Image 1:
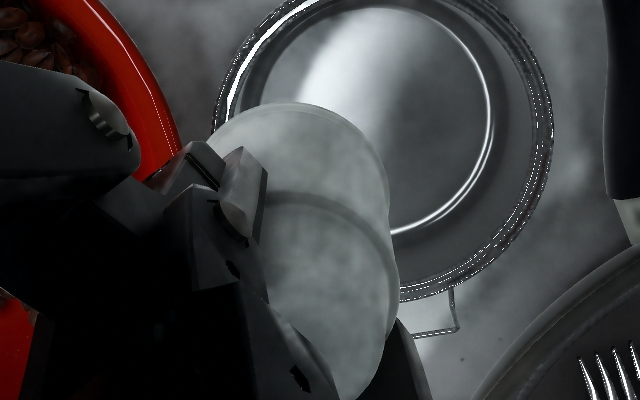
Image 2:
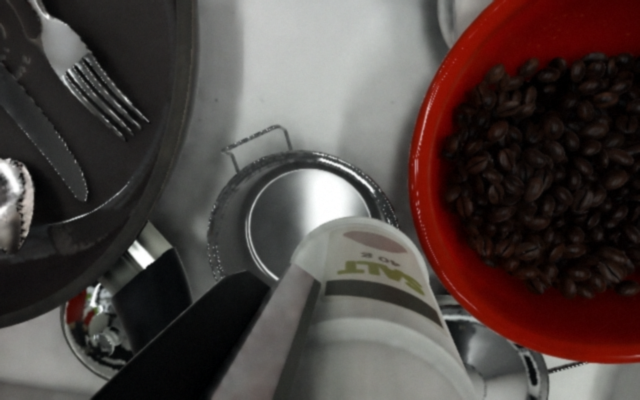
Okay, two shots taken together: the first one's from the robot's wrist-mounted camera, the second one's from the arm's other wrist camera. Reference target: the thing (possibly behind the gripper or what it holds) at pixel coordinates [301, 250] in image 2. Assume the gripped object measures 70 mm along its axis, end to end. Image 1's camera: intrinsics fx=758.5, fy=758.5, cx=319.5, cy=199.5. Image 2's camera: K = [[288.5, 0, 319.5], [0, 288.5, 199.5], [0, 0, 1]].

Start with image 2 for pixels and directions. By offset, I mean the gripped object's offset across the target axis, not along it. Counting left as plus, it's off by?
-24.0 mm

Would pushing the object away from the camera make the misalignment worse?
No

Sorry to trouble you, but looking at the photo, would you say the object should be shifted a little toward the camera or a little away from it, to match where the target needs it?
away
